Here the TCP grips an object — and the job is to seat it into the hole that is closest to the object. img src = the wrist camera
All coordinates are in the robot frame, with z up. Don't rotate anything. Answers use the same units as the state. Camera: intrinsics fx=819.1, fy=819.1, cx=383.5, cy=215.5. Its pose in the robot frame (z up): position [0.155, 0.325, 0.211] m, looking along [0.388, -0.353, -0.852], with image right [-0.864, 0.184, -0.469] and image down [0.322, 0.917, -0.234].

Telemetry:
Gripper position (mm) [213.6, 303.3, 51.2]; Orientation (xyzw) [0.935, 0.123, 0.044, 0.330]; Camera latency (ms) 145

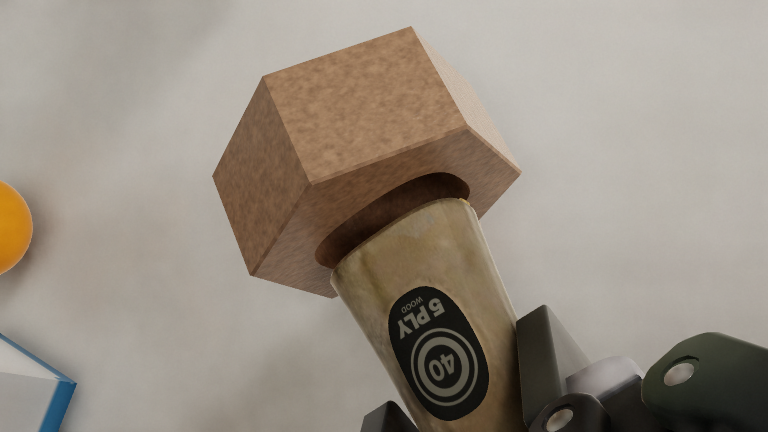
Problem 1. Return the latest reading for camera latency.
145 ms

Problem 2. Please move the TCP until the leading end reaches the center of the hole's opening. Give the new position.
[213.3, 300.2, 54.1]
